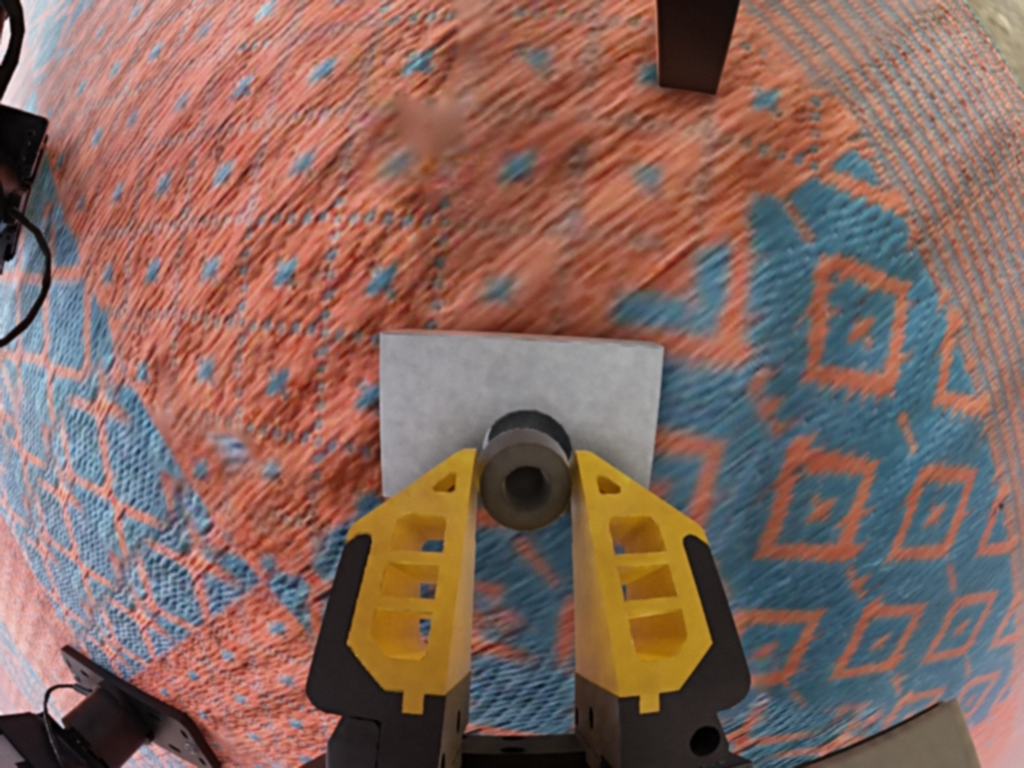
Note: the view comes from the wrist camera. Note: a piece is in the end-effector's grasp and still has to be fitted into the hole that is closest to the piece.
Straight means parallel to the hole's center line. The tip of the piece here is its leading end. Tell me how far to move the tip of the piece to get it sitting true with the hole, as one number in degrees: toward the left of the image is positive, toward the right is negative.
-10°
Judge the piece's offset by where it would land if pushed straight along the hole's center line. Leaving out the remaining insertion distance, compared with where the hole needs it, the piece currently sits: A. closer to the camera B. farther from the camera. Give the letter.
B
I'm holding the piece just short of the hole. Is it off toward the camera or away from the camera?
It's off away from the camera.
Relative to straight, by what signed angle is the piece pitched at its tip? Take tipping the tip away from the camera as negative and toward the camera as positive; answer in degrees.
-6°
